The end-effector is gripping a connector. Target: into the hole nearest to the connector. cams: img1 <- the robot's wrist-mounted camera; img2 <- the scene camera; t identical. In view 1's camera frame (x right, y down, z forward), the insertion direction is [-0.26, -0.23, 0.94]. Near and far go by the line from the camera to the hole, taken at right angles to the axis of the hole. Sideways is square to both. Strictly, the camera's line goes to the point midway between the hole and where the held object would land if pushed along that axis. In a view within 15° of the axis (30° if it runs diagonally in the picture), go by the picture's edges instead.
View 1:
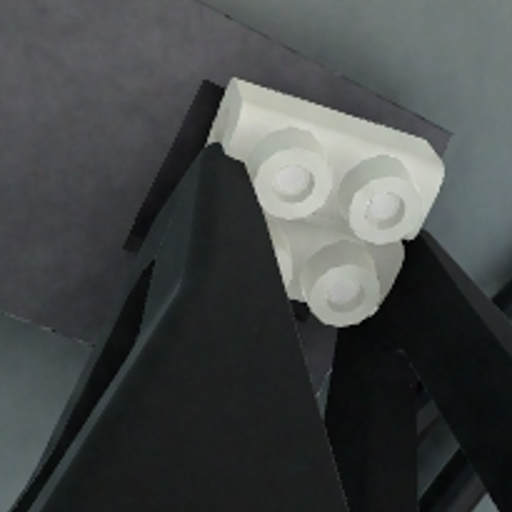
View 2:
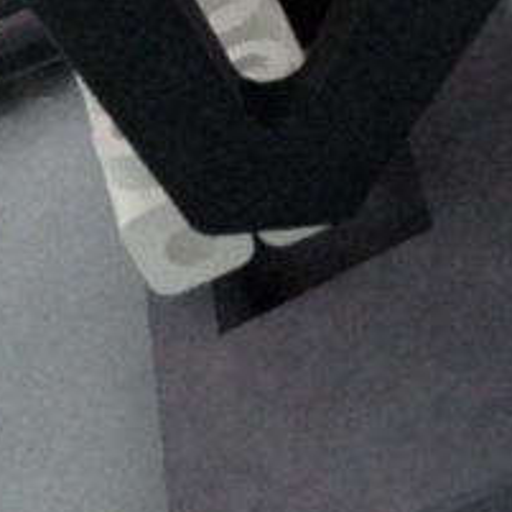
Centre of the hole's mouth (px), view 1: [257, 206]
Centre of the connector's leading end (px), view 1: [297, 182]
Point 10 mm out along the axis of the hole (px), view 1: [273, 228]
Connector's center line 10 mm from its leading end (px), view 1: [312, 222]
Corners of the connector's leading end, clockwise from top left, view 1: [232, 73], [420, 134], [353, 277], [173, 230]
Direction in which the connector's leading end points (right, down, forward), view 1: [-0.19, -0.45, 0.87]
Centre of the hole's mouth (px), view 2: [301, 183]
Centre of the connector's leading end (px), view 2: [234, 172]
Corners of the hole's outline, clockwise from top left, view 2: [191, 145], [379, 39], [432, 227], [218, 336]
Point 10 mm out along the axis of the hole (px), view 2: [244, 123]
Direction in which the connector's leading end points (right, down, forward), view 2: [0.38, 0.67, 0.64]
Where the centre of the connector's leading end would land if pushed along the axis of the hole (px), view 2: [253, 191]
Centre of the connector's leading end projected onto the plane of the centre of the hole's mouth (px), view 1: [290, 176]

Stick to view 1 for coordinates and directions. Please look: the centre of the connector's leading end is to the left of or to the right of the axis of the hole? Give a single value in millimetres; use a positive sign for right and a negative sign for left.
4.2

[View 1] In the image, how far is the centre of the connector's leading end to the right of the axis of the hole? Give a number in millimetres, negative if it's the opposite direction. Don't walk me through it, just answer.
4.2

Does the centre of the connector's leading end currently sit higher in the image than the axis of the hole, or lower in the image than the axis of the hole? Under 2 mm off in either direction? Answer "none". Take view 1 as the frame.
Higher

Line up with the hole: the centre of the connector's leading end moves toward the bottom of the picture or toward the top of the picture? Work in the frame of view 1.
Down

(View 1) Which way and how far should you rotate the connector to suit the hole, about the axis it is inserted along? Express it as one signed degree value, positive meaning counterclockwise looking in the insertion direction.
-8°

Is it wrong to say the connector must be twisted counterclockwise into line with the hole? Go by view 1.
Yes

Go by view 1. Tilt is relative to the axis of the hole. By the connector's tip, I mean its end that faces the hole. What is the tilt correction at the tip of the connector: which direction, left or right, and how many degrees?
Left, 3°

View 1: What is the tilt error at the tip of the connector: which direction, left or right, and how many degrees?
Right, 3°

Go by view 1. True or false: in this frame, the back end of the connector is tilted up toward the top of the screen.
False

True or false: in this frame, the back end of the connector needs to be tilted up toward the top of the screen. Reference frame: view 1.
True
